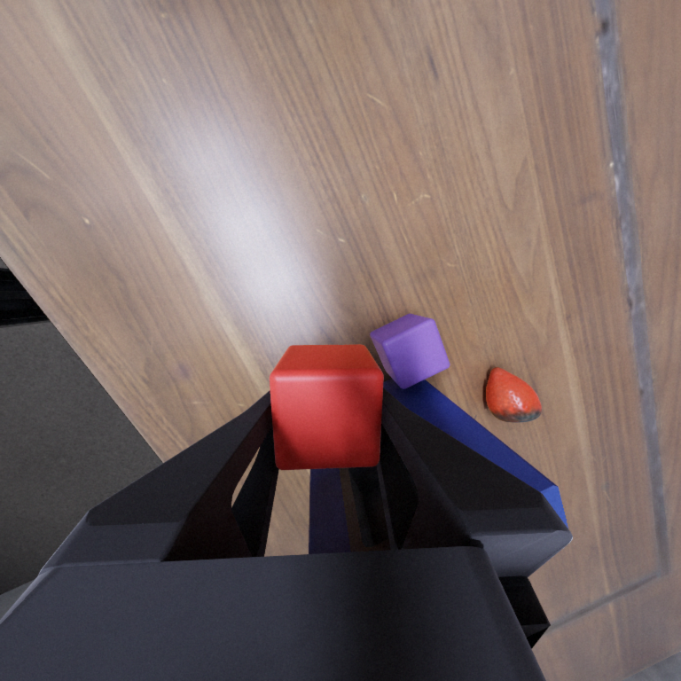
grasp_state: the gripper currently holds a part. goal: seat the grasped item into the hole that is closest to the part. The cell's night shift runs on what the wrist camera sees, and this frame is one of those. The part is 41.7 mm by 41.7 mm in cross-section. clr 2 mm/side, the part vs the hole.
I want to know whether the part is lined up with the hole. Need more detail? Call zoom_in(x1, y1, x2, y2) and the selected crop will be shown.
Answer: zoom_in(190, 320, 550, 680)
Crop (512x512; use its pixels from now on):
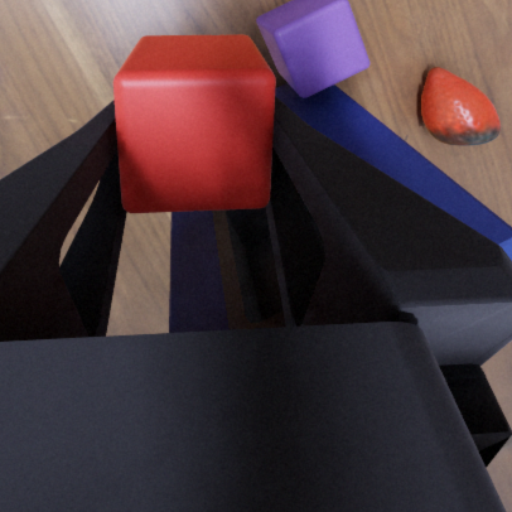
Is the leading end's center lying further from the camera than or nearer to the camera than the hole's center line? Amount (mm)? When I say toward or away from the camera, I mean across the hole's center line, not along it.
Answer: Further, 6 mm
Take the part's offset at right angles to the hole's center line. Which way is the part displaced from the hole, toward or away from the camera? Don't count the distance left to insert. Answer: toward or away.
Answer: away
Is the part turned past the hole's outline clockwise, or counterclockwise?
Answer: clockwise
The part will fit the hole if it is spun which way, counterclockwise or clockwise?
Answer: counterclockwise
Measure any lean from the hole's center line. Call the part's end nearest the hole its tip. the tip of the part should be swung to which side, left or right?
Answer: right
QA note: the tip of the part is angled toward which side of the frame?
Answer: Left
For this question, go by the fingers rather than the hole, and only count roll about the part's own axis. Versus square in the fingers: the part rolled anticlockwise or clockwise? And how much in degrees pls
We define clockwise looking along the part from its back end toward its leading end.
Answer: 0°
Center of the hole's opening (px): [291, 228]
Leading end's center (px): [196, 167]
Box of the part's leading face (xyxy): [122, 133, 269, 218]
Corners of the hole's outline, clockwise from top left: [224, 207], [321, 161], [390, 258], [247, 327]
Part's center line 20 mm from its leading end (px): [196, 113]
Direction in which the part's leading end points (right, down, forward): [0.00, 0.97, 0.23]
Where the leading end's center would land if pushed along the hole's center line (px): [239, 244]
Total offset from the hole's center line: 20 mm
